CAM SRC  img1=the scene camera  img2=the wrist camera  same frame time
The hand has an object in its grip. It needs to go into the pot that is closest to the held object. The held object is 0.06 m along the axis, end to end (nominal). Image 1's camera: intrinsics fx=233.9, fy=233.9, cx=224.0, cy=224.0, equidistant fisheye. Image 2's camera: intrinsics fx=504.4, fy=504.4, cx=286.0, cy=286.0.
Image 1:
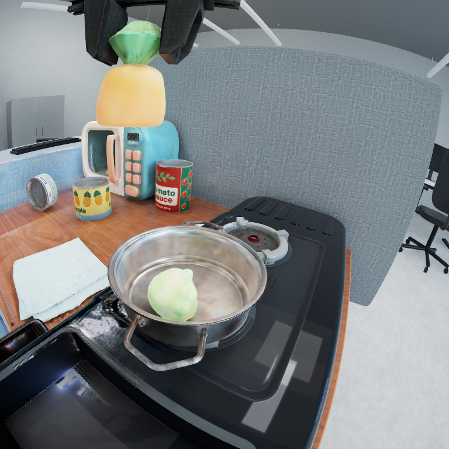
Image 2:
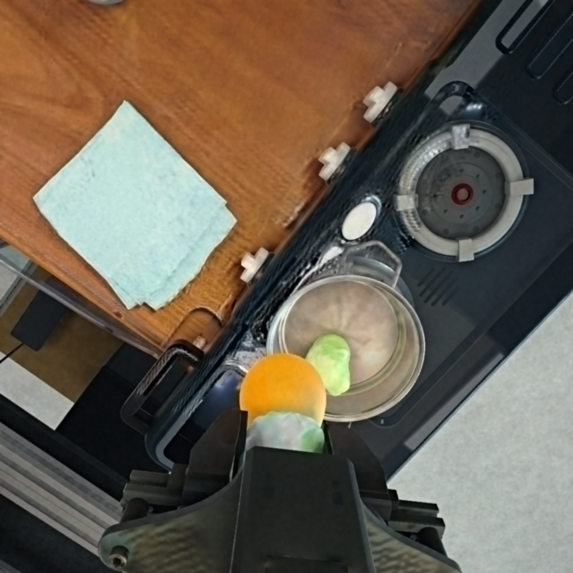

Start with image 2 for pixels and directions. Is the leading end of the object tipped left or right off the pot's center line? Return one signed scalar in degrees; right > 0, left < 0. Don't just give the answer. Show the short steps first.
Leading end at [282, 388]
30 mm back along its center line: [282, 422]
If it were straight, that would be at [281, 422]
The difference has a component of 1.4 px right
At about 2.41 px/mm, that's 1.4 / 2.41 = 0.6 mm
Its tail end leans asin(0.6 / 30) = 1° that way, so its leading end points left
So: -1

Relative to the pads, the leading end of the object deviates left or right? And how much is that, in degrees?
0 degrees

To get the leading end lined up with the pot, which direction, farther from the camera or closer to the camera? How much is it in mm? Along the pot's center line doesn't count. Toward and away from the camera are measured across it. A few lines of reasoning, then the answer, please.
Image 2: leading end at [282, 388], pot at [345, 351]
Image 1: leading end at [129, 124], pot at [188, 262]
Let g be the gap along the axis, d the offset away from image 2's camera, and s the offset to the right in image 2
s ≈ -35.5 mm
In image 2 it looks 9.9 mm out along the axis: 0.41 g + 0.91 d + 0.12 s = 9.9
In image 1 it looks 72.1 mm out along the axis: 0.81 g - 0.58 d + 0.1 s = 72.1
Solving: g = 79.0 mm, d = -20.1 mm
So: farther, 20.1 mm
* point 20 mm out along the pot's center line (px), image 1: [189, 234]
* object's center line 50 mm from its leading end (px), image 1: [139, 39]
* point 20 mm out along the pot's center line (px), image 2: [348, 365]
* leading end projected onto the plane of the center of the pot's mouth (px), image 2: [285, 328]
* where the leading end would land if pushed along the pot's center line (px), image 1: [132, 247]

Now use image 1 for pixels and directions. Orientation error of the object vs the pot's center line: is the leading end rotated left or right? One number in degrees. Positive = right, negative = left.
-1

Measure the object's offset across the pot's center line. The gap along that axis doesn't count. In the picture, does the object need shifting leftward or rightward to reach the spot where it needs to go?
It needs shifting rightward.

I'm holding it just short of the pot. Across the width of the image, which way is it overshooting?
To the left.
